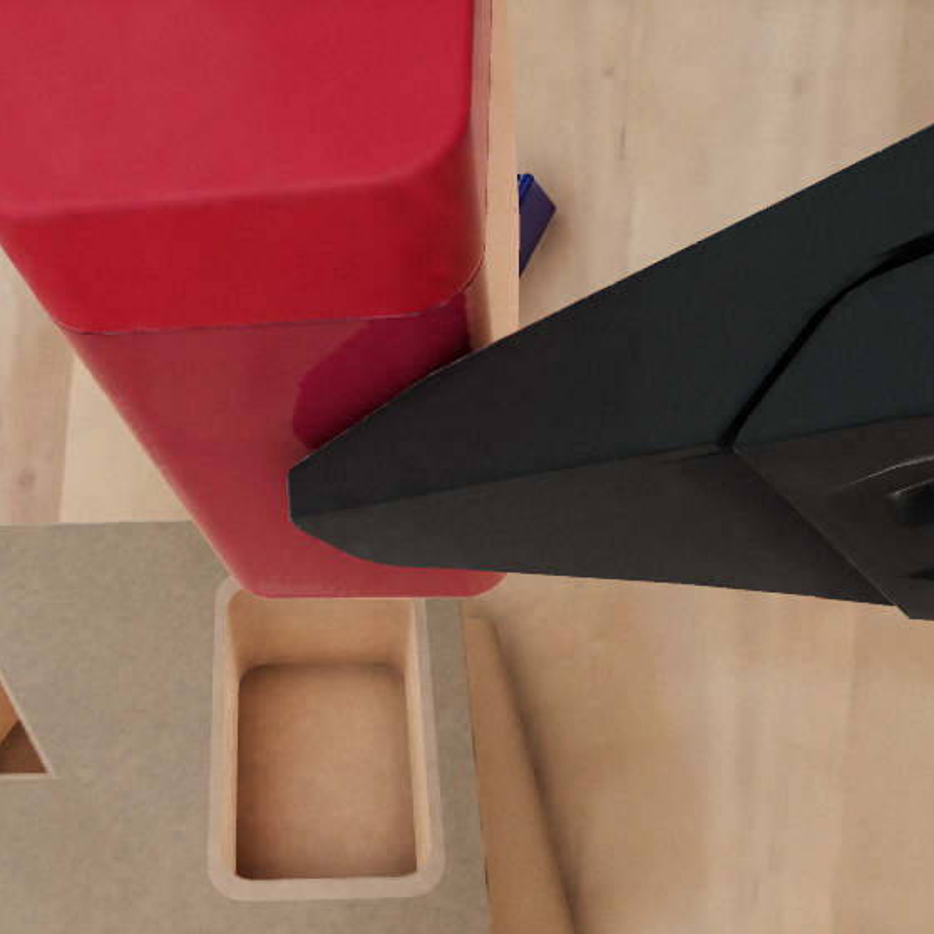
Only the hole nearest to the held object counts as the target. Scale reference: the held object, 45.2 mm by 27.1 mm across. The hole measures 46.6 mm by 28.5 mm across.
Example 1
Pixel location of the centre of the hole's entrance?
[322, 720]
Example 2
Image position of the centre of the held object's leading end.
[380, 391]
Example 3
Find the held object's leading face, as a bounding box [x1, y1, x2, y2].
[228, 194, 520, 603]
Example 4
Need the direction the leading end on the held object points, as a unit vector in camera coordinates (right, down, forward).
[0.20, 0.32, 0.93]
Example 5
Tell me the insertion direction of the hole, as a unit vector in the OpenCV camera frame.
[0.01, 0.49, 0.87]
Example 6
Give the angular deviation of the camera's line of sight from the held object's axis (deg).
33°
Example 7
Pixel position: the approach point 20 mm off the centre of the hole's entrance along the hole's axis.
[321, 653]
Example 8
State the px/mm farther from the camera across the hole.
6.3
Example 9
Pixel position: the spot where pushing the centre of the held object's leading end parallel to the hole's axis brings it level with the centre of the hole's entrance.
[365, 678]
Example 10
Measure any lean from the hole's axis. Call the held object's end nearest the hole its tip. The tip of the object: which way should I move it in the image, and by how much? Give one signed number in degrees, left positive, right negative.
10°
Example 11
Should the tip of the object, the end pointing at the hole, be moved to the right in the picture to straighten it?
No
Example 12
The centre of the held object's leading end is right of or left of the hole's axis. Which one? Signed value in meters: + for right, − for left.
0.006
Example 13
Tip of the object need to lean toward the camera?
Yes
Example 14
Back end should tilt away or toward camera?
away
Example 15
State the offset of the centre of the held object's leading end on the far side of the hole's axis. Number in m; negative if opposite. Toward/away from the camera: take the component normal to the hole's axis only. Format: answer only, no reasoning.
0.007
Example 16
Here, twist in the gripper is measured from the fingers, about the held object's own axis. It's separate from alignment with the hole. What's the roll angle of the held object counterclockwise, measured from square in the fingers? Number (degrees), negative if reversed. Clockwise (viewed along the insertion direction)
-7
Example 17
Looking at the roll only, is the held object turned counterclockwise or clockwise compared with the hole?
clockwise
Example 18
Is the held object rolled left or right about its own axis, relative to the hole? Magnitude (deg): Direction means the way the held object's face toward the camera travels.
left, 6°
